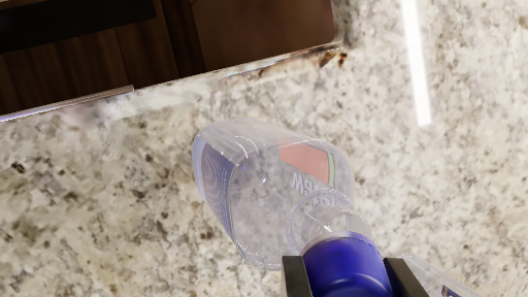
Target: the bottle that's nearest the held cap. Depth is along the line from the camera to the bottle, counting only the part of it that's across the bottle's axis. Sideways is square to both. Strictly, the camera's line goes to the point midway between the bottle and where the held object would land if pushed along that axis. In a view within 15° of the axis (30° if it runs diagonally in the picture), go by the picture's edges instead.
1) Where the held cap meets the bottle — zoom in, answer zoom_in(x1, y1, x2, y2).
zoom_in(250, 137, 410, 297)
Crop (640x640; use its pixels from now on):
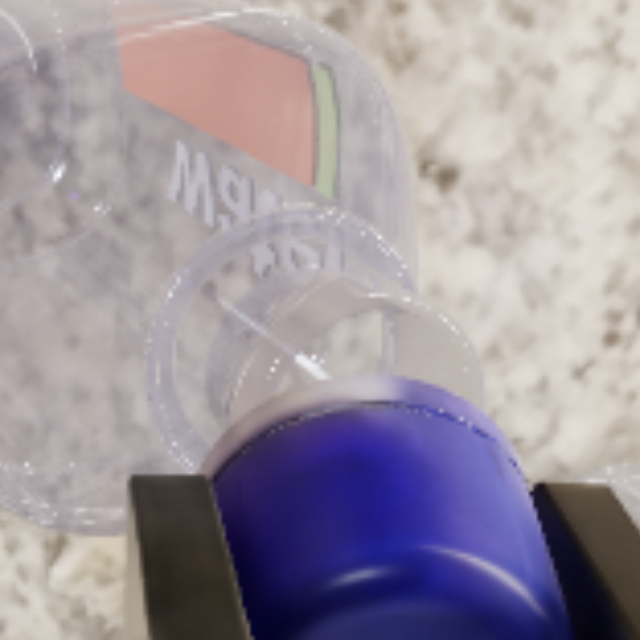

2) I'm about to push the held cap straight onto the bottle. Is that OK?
No. Tilt the held cap's back end 25° up in the image, pivoting on its leading end. Move the held cap 7.5 mm up in the image and 2.3 mm away from the camera. Then slide it straight on.

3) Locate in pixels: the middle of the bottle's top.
(371, 419)

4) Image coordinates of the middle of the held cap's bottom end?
(355, 509)

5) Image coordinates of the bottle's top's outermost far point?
(456, 489)

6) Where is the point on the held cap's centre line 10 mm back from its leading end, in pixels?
(372, 588)

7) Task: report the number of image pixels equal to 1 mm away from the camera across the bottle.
8.8

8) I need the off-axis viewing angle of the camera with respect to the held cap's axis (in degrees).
42

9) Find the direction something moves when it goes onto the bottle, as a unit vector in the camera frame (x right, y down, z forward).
[-0.30, -0.16, 0.94]

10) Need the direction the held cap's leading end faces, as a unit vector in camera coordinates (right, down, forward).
[0.00, -0.45, 0.89]

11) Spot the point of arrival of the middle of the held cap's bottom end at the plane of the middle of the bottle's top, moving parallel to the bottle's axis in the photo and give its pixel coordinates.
(308, 468)

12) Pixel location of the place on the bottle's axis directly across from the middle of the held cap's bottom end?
(421, 457)

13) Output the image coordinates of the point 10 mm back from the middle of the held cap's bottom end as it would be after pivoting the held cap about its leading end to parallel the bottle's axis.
(408, 555)

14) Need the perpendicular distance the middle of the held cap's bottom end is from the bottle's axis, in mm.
7.8
